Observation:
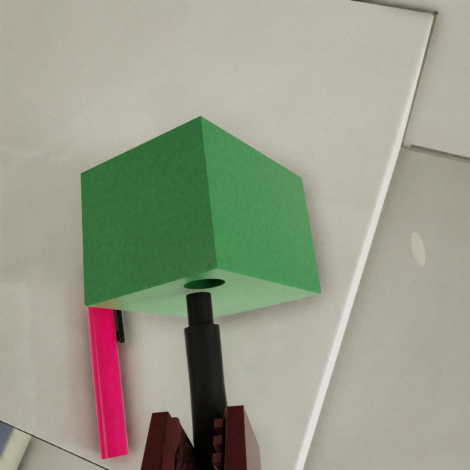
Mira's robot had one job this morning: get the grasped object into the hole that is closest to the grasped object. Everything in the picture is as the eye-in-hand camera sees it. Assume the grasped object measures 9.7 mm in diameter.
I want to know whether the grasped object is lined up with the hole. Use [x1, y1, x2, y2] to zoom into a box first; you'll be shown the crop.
[110, 230, 290, 410]
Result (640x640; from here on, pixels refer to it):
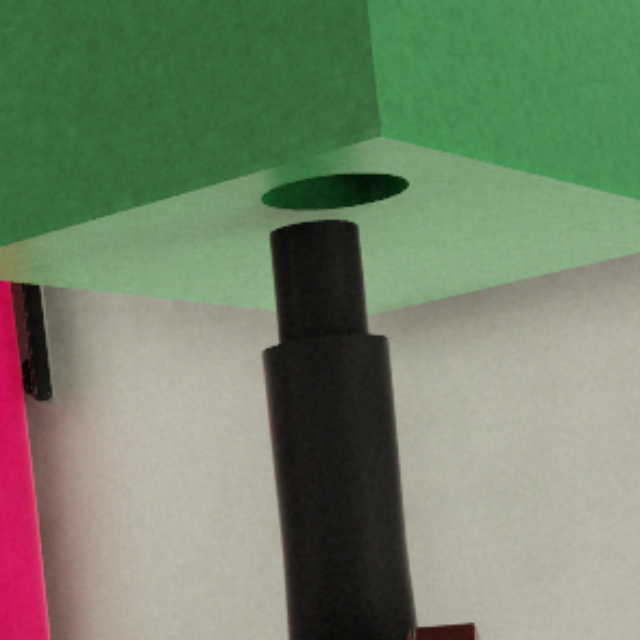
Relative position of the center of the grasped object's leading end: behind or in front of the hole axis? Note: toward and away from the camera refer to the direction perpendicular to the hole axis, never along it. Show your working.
Leading end at [314, 230], hole at [335, 192]
Gap along the axis ≈ 2.1 mm
Pushed straight in, it lands at [311, 204]
Its miss has a component of 10.1 px away from the viewer
Scale that way ≈ 2.92 px/mm
Offset = 10.1 / 2.92 = 3.5 mm
Answer: behind
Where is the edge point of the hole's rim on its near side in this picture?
[333, 174]
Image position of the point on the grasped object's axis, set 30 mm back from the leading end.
[353, 635]
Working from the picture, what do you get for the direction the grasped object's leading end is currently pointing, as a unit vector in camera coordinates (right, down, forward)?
[-0.12, -0.94, 0.32]
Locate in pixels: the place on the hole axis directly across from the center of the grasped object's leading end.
[337, 218]
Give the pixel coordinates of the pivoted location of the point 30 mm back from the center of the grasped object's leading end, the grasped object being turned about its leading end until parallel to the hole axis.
[353, 635]
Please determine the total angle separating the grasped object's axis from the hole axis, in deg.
1 degree
